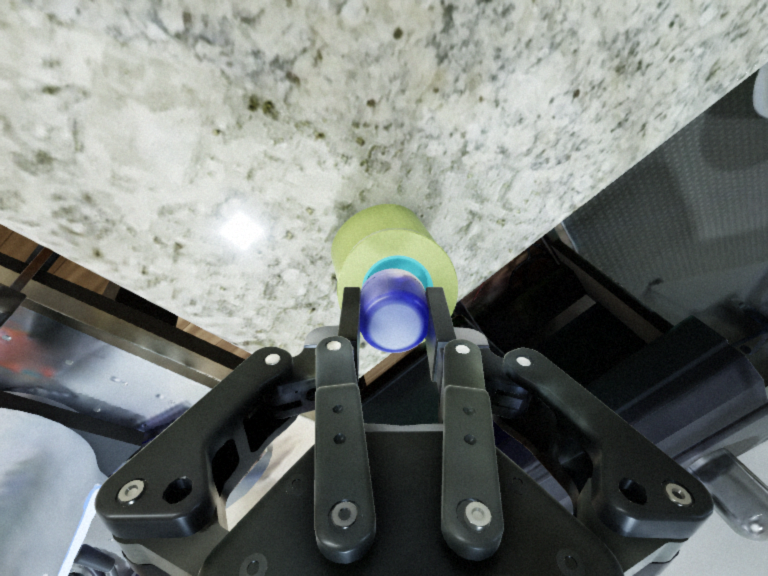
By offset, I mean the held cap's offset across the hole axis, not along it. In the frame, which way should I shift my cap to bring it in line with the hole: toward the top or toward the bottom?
bottom
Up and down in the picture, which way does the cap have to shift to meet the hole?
Down
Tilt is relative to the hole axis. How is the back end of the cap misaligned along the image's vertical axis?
Tilted down
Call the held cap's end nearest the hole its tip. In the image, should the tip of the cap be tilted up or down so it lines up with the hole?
down
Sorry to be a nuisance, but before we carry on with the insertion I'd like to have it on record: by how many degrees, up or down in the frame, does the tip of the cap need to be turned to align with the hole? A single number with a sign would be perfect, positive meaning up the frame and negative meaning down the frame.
-14°
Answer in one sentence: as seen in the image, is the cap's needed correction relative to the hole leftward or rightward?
Its needed correction is rightward.
